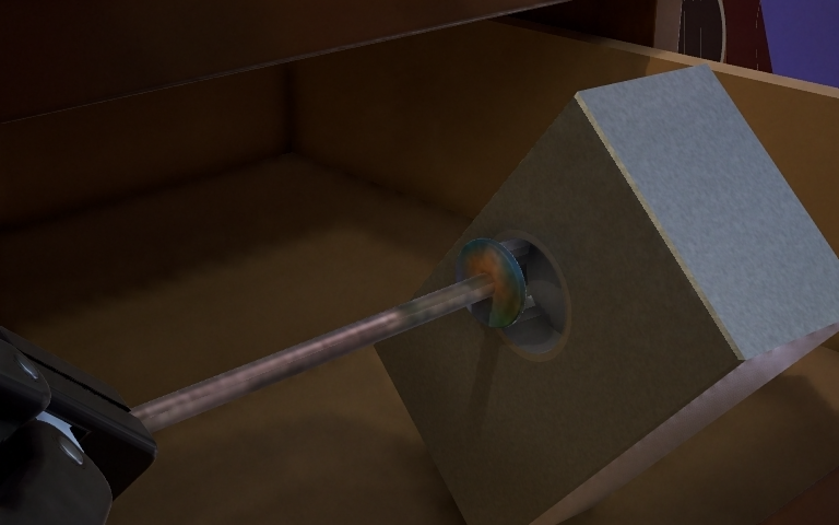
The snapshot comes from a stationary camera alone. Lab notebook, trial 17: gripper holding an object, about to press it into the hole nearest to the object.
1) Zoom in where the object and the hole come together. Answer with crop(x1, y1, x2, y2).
crop(140, 40, 590, 490)
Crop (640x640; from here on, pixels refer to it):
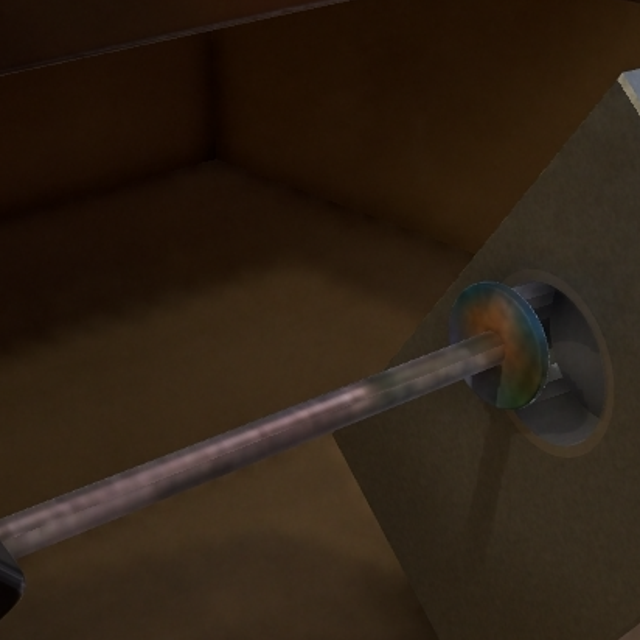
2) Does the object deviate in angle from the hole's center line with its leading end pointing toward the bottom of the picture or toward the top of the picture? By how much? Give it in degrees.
Up, 3 degrees
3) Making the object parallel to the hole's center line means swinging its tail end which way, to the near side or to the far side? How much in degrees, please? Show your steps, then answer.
If it were straight, the object would be seen about 53° from end-on
It's seen about 49° from end-on
Its tail end leans 53 - 49 = 4° to the near side, so its leading end points to the far side
So: Far side, 4 degrees
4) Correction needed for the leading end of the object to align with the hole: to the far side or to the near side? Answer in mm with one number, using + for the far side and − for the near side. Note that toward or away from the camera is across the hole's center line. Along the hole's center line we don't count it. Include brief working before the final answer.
Leading end at (502, 344), hole at (546, 363)
Gap along the axis ≈ 3.5 mm
Pushed straight in, it lands at (521, 338)
Its miss has a component of 16.6 px to the far side
Scale that way ≈ 4.25 px/mm
Offset = 16.6 / 4.25 = 3.9 mm
So: -3.9
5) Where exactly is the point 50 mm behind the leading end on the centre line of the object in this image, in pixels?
(226, 453)
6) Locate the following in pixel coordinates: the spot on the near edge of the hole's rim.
(599, 347)
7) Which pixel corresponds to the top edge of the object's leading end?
(479, 282)
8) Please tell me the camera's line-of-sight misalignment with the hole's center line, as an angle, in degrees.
52 degrees
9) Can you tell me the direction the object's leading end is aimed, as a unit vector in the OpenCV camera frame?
[0.74, -0.27, 0.62]
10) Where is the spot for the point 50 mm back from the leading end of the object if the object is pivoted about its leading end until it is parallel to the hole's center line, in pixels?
(205, 437)
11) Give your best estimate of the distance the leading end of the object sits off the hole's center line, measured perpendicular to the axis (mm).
6.1 mm
